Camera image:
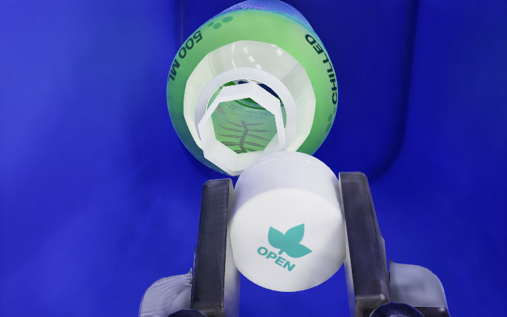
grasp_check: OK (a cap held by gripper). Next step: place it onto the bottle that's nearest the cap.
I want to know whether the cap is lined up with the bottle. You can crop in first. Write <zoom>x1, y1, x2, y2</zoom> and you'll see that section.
<zoom>150, 30, 430, 310</zoom>
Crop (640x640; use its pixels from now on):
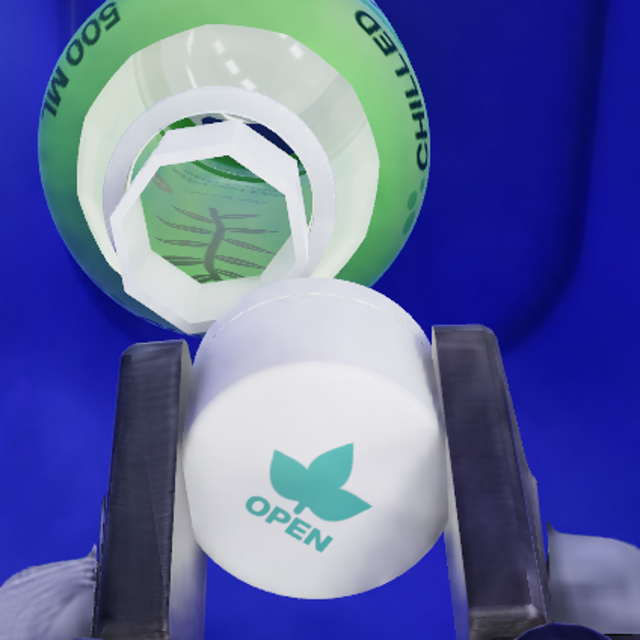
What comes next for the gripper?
Swing the cap's rear end 7.5° toward the camera, pivoting on its leading end. Move the cap 14.6 mm left and 14.7 mm toward the camera. Then push it straight on.
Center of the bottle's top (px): (208, 240)
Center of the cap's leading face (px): (314, 390)
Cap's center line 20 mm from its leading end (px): (314, 484)
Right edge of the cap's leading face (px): (439, 402)
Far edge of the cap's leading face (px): (301, 494)
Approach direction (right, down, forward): [0.05, -0.30, 0.95]
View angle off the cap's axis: 29.6°
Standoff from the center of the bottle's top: 8.7 mm
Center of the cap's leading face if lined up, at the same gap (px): (203, 260)
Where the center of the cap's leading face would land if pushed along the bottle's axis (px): (313, 364)
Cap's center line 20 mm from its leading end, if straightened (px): (316, 462)
